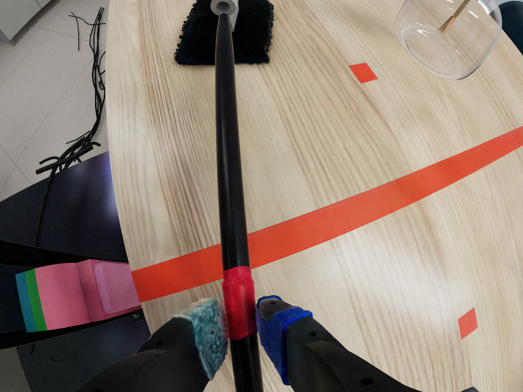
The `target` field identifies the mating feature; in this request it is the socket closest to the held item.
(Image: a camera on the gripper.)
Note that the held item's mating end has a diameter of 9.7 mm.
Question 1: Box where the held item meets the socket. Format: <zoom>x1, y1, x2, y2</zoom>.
<zoom>180, 0, 280, 100</zoom>
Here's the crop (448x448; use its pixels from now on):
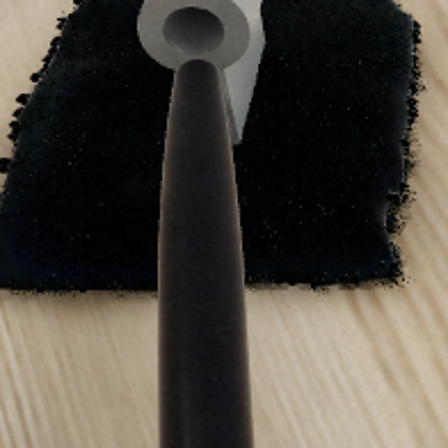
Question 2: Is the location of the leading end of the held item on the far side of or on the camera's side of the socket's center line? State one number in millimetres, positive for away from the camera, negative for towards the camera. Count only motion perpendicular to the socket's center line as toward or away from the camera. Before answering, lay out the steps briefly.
Leading end at [196, 70], socket at [193, 31]
Gap along the axis ≈ 8.6 mm
Pushed straight in, it lands at [205, 43]
Its miss has a component of 8.4 px away from the camera
Scale that way ≈ 4.53 px/mm
Offset = 8.4 / 4.53 = 1.9 mm
So: 1.9
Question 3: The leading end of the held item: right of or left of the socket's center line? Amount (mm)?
Right, 2.6 mm
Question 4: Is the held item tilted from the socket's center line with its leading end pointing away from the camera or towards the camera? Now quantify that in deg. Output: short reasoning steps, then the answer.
Leading end at [196, 70]
50 mm back along its center line: [199, 254]
If it were straight, that would be at [137, 271]
The difference has a component of 26.1 px towards the camera
At about 4.85 px/mm, that's 26.1 / 4.85 = 5.4 mm
Its back end leans asin(5.4 / 50) = 6° that way, so its leading end points away from the camera
So: Away, 6 degrees
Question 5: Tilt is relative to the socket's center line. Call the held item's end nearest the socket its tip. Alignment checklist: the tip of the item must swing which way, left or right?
right
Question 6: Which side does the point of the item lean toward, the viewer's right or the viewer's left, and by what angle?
The viewer's left, 9°
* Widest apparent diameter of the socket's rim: 62 px
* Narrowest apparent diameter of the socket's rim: 48 px
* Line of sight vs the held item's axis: 32 degrees
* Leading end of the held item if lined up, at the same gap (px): [184, 58]
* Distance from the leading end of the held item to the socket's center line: 3.2 mm
